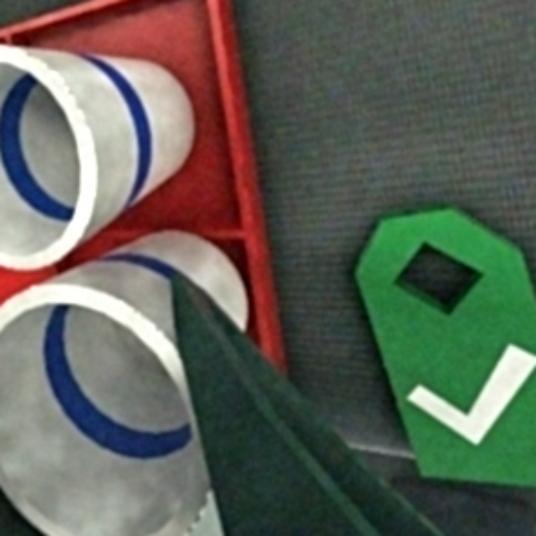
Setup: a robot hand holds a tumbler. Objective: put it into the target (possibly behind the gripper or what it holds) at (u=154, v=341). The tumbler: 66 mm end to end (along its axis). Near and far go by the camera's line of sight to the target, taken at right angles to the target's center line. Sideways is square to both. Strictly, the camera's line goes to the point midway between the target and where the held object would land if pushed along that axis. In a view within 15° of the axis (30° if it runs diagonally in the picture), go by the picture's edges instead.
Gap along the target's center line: 5.5 mm

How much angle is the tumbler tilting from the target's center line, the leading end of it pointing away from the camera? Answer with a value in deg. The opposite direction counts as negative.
10

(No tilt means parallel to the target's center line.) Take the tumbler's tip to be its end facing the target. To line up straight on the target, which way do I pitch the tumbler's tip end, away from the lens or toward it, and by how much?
Toward the lens, 10°
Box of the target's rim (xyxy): [50, 238, 280, 466]
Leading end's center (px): (176, 299)
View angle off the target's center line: 41°

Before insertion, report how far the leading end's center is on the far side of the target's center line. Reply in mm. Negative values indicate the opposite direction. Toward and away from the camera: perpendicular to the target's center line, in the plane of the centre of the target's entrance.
-23.9

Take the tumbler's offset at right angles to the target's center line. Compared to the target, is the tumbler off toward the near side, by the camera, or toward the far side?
Toward the near side, 23.9 mm.
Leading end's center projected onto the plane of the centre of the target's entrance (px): (183, 291)

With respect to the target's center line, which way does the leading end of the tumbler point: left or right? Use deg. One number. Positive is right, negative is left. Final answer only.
-1
